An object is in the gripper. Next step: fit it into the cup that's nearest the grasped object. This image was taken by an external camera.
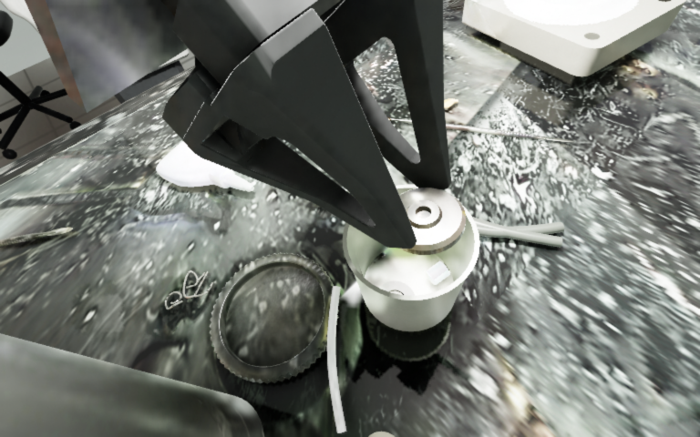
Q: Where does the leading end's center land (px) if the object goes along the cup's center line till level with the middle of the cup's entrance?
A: (422, 243)

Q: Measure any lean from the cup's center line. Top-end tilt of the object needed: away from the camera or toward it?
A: The top end needs tilting 3° toward the camera.

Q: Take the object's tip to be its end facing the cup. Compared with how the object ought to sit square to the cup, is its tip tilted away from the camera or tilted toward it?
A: Toward it

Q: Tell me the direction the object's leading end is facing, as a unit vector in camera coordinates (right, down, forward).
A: [0.21, 0.61, 0.76]

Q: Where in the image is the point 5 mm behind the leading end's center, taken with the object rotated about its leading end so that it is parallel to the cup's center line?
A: (424, 215)

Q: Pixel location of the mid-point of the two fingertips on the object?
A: (420, 215)

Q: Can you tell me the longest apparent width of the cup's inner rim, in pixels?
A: 128 px

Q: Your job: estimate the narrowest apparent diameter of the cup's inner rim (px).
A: 107 px

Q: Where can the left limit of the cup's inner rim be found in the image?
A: (347, 232)

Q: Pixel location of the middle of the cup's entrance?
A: (408, 235)

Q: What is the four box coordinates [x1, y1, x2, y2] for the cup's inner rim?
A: [346, 187, 474, 295]
